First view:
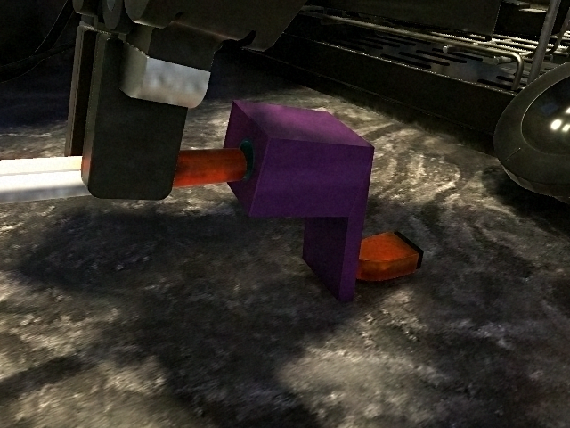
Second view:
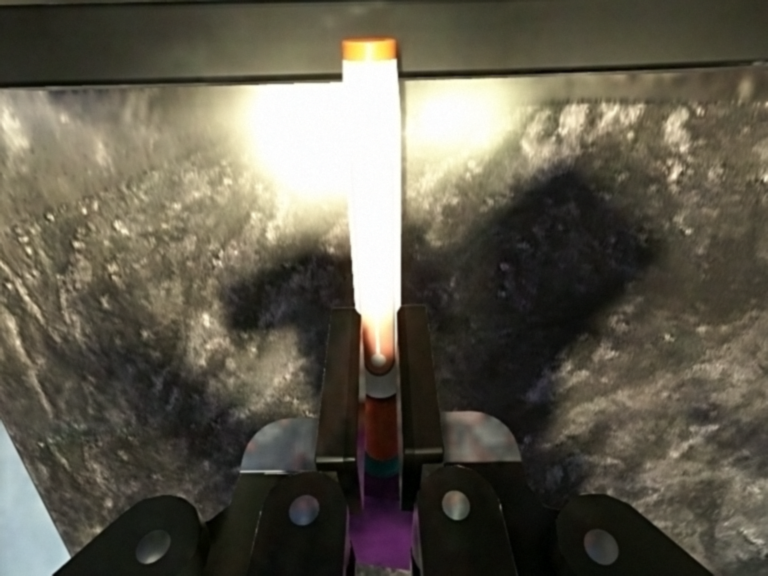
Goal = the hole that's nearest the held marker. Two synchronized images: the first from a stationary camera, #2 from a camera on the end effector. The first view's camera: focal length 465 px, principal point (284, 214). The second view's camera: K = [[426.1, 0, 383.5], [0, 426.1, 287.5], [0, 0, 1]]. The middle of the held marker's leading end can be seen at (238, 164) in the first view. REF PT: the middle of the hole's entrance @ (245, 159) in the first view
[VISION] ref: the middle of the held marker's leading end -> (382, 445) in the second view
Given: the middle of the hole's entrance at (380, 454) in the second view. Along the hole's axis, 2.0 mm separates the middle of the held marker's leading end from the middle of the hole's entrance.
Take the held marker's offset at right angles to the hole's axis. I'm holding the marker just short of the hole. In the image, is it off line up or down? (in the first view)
down
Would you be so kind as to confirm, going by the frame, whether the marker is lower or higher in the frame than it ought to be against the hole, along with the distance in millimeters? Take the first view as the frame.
Lower, 1.6 mm
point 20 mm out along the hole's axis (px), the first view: (182, 155)
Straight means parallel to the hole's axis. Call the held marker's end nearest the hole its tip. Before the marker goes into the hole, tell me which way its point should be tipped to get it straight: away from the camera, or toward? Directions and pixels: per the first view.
Toward
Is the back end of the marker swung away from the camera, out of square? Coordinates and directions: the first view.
No
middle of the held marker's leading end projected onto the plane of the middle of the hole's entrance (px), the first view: (244, 164)
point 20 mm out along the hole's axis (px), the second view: (393, 408)
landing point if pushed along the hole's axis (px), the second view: (381, 449)
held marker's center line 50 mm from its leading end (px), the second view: (377, 294)
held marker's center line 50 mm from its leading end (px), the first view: (65, 177)
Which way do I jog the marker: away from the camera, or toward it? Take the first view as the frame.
toward
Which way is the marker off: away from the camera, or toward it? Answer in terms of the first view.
away
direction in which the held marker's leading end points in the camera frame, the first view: [0.80, -0.13, 0.59]
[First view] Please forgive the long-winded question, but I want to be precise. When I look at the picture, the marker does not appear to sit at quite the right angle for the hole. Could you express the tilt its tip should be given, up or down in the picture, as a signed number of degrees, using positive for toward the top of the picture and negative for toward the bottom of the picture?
-6.4°
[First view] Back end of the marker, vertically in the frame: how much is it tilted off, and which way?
6.4°, down
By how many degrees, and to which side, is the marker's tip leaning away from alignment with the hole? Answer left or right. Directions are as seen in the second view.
10.9 degrees, right
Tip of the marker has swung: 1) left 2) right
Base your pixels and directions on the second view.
2
